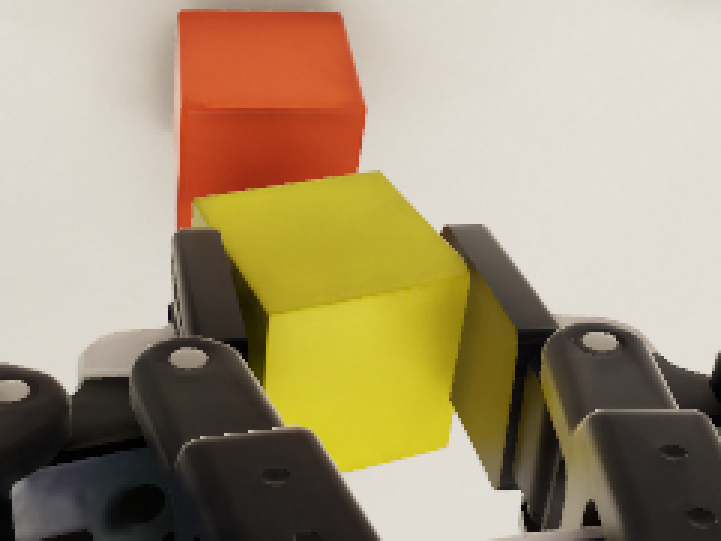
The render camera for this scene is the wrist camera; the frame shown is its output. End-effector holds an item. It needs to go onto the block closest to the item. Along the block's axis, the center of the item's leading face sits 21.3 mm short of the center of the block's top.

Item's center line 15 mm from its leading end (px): [322, 326]
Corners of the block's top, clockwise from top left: [180, 106], [370, 107], [348, 247], [175, 249]

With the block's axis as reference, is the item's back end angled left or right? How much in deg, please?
Right, 17°

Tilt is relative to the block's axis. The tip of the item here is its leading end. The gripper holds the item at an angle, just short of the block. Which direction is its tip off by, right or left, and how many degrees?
Left, 17 degrees

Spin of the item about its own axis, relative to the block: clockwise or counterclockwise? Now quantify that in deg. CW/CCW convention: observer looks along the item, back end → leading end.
0°
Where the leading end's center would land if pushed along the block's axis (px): [270, 181]

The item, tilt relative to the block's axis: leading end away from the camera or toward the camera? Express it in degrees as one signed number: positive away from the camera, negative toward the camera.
+7

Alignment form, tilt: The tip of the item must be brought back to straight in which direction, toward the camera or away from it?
The tip must be brought back 7° toward the camera.
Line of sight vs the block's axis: 39°
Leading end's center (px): [283, 270]

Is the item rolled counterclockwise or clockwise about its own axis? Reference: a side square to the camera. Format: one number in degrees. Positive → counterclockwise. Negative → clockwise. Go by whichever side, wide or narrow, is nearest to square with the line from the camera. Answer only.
-31
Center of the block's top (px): [269, 181]
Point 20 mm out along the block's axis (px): [281, 263]
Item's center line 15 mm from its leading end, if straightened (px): [294, 342]
